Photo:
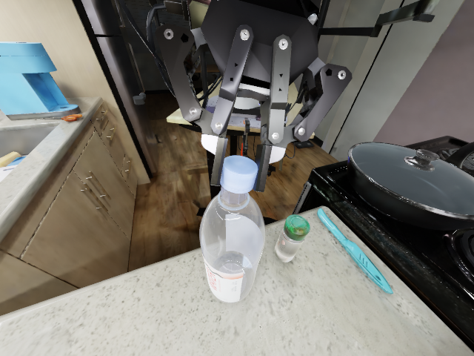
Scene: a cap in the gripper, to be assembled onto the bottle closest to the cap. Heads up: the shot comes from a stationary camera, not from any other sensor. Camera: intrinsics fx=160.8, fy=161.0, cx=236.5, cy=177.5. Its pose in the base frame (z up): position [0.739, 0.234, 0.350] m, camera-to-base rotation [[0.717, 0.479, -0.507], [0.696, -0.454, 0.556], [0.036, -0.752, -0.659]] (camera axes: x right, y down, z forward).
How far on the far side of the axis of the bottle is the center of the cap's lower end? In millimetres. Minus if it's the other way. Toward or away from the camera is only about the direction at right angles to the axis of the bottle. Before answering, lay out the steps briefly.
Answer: Lower end at (236, 182), bottle at (234, 184)
Gap along the axis ≈ 3.6 mm
Pushed straight on, it lands at (236, 184)
Its miss has a component of 0.9 px towards the camera
Scale that way ≈ 0.78 px/mm
Offset = 0.9 / 0.78 = 1.2 mm
So: -1.2

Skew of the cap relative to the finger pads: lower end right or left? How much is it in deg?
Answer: 1 degree right

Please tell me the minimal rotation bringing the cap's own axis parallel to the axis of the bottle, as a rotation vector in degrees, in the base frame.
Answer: [9, -2, 0]

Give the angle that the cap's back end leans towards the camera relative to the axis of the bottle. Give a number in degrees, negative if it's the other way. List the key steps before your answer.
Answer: Lower end at (236, 182)
10 mm back along its center line: (238, 172)
If it were straight, that would be at (237, 173)
The difference has a component of 0.7 px away from the camera
At about 0.77 px/mm, that's 0.7 / 0.77 = 0.9 mm
Its back end leans asin(0.9 / 10) = 5° that way, so its lower end points towards the camera
So: -5

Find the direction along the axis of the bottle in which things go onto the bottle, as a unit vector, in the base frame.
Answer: [0.00, 0.00, -1.00]

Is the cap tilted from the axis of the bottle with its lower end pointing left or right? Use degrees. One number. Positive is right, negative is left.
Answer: -8

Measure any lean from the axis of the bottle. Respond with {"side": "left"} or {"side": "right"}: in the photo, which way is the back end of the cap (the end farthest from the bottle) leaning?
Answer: {"side": "right"}

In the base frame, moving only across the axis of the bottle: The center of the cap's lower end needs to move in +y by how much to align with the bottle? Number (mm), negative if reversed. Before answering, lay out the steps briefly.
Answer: Move right ≈ -2.1 mm, along [0.73, 0.68, 0.00]
Move away from the camera ≈ 1.1 mm, along [-0.68, 0.73, 0.00]
y: -2.1 × 0.68 + 1.1 × 0.73 = -0.6 mm
So: -0.6
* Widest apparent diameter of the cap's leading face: 35 px
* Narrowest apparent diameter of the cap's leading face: 21 px
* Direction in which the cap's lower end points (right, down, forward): [-0.17, 0.79, 0.58]
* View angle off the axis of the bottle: 47 degrees
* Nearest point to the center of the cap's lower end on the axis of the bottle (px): (234, 181)
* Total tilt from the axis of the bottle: 9 degrees
